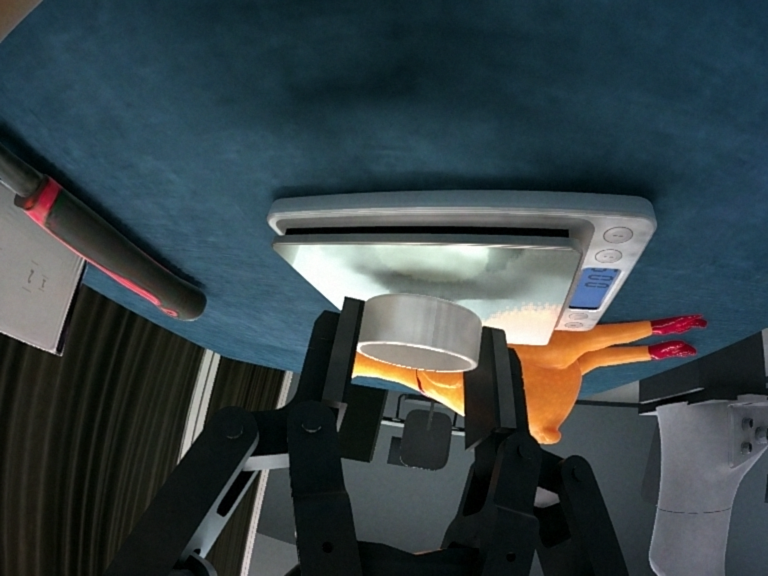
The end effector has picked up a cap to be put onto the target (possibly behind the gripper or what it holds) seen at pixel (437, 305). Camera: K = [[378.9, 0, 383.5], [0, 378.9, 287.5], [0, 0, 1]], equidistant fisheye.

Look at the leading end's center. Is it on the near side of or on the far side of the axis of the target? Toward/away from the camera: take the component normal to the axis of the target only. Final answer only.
near side
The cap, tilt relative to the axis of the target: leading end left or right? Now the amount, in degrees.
0.4° right
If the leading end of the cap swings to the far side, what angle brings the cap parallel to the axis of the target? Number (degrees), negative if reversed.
0.5
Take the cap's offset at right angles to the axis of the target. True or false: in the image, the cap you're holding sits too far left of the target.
True
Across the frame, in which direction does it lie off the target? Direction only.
left
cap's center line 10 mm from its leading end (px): x=417, y=342
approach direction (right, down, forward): [0.17, -0.92, 0.36]
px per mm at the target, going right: 2.5
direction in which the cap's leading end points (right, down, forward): [0.18, -0.92, 0.35]
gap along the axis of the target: 1.1 cm
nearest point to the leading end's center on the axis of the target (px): x=433, y=331
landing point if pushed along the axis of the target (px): x=426, y=284
